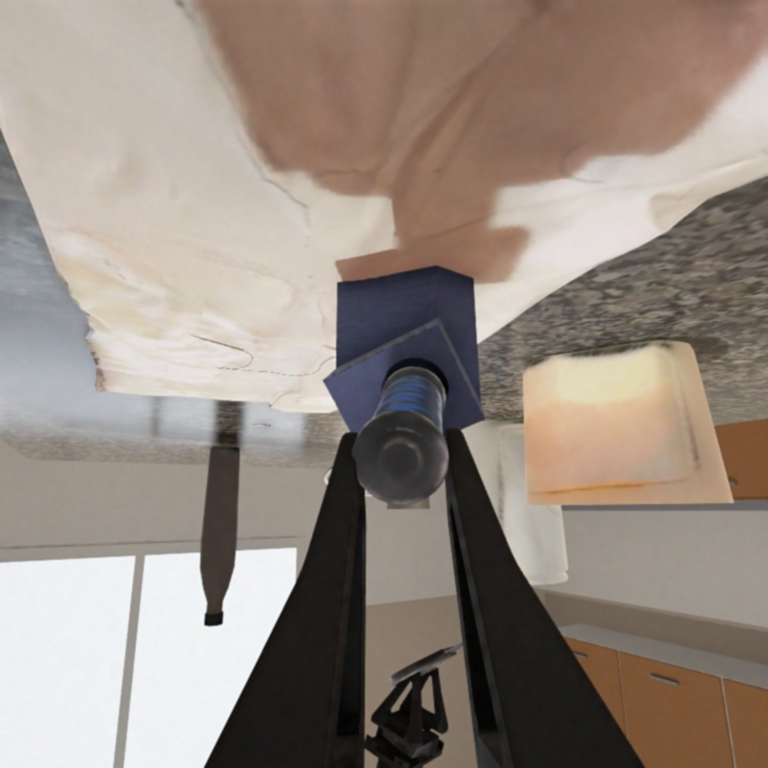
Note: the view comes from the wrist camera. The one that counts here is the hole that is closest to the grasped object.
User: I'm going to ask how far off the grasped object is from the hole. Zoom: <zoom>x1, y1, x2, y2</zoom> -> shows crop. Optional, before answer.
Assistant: <zoom>320, 300, 530, 510</zoom>
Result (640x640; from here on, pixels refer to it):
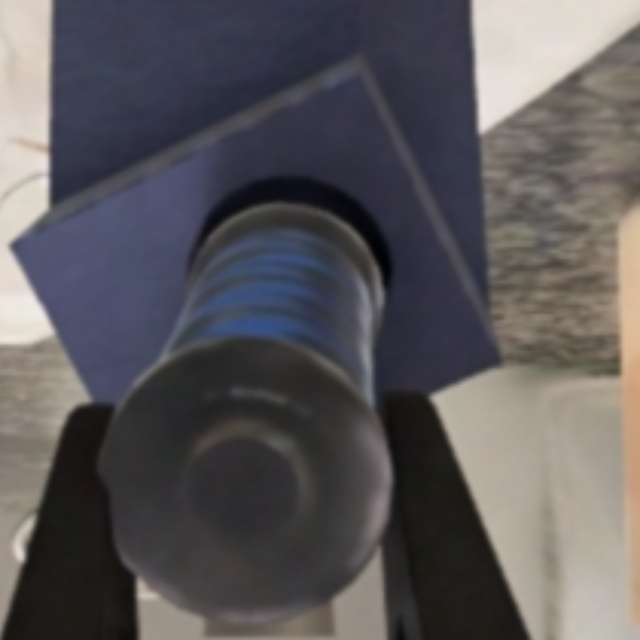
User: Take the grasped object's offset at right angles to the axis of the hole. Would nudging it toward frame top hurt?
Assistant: Yes
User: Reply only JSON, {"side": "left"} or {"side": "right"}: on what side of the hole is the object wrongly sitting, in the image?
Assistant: {"side": "right"}
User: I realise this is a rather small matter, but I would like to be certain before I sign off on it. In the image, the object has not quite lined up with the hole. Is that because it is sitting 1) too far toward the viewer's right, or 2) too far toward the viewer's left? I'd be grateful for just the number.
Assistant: 1
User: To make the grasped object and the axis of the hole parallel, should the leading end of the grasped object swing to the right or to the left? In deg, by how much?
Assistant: Right, 1°
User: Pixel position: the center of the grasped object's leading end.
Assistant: (285, 296)
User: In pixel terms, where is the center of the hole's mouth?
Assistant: (288, 277)
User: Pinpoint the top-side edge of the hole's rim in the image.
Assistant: (290, 175)
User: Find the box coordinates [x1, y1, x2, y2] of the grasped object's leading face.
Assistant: [189, 201, 382, 389]
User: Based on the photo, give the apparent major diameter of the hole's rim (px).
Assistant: 207 px
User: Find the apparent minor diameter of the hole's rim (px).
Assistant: 199 px
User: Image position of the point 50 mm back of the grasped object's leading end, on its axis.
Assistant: (250, 453)
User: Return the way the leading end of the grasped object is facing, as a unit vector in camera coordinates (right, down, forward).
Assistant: [0.11, -0.20, 0.97]
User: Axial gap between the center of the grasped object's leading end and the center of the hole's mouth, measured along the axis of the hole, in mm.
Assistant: Hard to tell from nearly end-on: about 6 to 25 mm. A look from the side would help.
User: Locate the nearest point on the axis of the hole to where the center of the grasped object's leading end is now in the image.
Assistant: (278, 315)
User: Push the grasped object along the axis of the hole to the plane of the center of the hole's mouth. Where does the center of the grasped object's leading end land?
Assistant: (294, 260)
